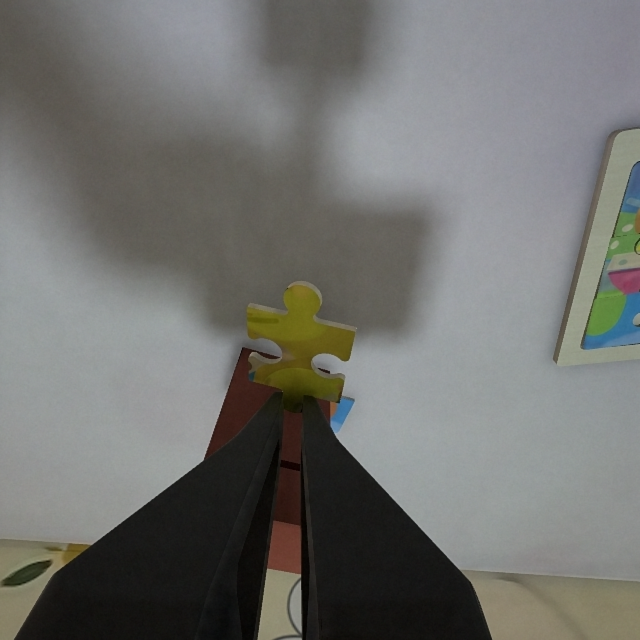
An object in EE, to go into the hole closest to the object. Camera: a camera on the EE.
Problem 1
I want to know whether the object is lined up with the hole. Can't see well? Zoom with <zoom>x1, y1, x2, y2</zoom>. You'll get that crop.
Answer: <zoom>210, 260, 500, 550</zoom>
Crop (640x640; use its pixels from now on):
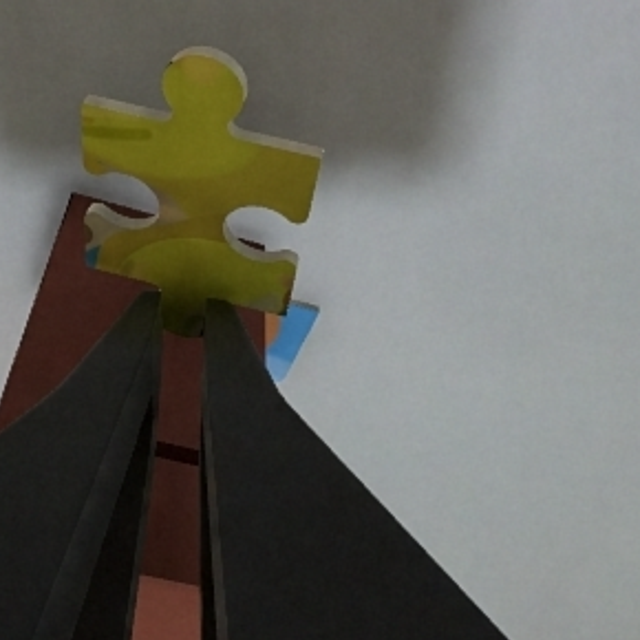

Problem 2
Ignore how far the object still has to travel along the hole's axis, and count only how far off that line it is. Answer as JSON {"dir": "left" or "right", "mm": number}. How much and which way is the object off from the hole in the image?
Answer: {"dir": "left", "mm": 1.5}

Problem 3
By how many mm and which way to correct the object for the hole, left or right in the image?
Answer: 1.5 mm right

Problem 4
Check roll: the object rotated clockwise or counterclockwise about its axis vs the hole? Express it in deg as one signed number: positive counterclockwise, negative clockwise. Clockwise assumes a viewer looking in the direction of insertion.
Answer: -10

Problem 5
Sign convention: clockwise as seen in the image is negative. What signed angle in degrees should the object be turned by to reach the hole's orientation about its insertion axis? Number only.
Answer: 10

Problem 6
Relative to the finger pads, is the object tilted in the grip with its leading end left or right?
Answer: left

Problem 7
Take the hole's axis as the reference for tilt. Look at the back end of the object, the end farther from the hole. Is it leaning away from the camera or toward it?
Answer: Toward it

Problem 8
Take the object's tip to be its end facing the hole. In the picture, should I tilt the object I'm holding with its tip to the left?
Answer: Yes

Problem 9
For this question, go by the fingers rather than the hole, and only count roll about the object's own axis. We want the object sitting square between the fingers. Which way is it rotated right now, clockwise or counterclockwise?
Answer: Right now it's rotated clockwise, by 13°.

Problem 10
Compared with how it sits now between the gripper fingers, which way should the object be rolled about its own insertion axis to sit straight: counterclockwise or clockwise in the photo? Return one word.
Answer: counterclockwise

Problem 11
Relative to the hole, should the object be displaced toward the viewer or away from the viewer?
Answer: Away from the viewer

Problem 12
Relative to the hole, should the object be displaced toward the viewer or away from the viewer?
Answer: Away from the viewer

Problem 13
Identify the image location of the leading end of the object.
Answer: (182, 331)

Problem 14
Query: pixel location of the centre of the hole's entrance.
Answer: (143, 445)

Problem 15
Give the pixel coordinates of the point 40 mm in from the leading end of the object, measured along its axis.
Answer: (201, 122)

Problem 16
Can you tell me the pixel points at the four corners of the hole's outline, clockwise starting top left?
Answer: (60, 418), (226, 456), (226, 472), (56, 434)

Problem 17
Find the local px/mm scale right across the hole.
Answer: 5.7

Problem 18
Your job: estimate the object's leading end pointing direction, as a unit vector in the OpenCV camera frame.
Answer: [-0.10, 0.77, 0.63]

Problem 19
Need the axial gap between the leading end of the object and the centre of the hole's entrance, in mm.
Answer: 33.3 mm

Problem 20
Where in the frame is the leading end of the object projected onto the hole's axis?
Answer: (199, 316)
